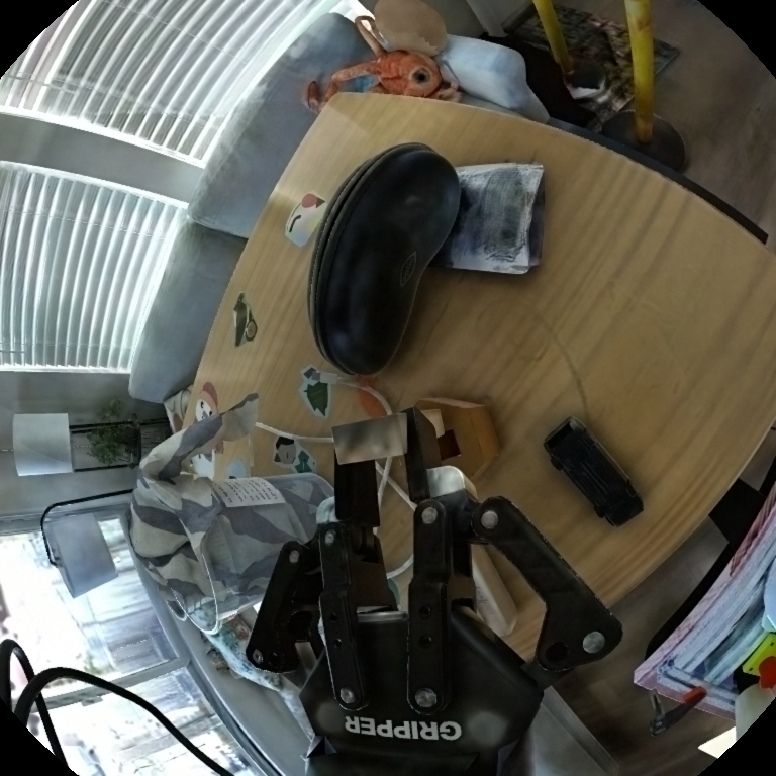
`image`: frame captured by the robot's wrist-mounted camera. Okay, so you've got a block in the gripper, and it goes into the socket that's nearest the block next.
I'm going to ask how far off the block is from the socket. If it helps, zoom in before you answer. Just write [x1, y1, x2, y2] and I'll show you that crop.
[230, 300, 490, 560]
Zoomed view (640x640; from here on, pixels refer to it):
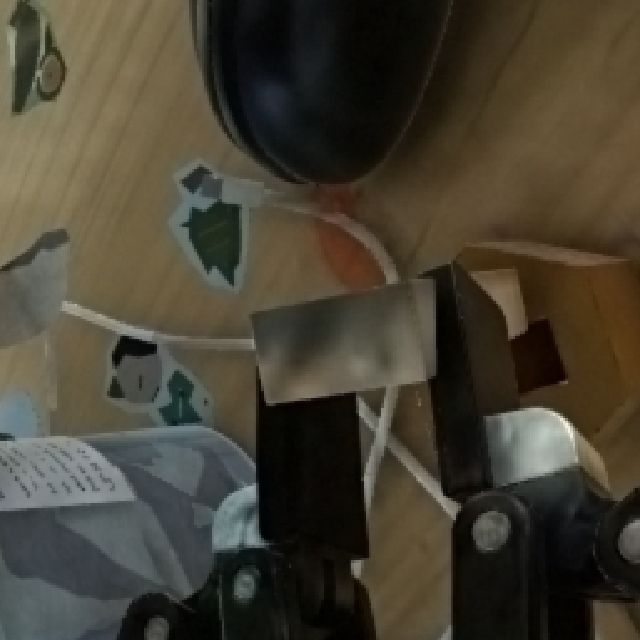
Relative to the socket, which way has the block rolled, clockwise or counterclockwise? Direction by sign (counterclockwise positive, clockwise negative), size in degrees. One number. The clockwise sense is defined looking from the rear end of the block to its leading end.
-8
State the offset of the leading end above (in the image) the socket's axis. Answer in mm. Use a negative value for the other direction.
14.7
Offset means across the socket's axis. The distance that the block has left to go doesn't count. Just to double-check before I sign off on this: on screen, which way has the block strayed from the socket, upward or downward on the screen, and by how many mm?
Upward, 14.7 mm
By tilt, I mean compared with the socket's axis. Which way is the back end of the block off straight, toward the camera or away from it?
Toward the camera, by 14°.
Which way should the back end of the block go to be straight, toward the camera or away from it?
Away from the camera, by 14°.
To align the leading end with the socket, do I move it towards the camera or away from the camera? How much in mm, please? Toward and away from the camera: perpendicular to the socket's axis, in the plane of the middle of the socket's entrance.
2.4 mm towards
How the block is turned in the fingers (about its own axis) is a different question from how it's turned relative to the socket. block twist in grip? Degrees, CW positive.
+8°
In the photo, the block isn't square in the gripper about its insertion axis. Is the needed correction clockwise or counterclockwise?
Counterclockwise
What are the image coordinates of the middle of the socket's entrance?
[505, 366]
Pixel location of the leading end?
[468, 310]
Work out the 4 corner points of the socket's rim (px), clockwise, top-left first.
[446, 349], [546, 314], [568, 383], [466, 413]
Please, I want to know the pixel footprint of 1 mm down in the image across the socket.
4.3
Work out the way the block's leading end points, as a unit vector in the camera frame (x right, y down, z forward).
[0.35, 0.04, 0.94]
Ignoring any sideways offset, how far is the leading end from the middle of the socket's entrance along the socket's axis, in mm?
6.5 mm
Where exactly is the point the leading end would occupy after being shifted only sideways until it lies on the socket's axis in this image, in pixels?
[492, 370]
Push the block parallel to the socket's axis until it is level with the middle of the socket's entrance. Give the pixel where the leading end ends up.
[481, 307]
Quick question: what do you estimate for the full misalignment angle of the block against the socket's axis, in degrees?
14
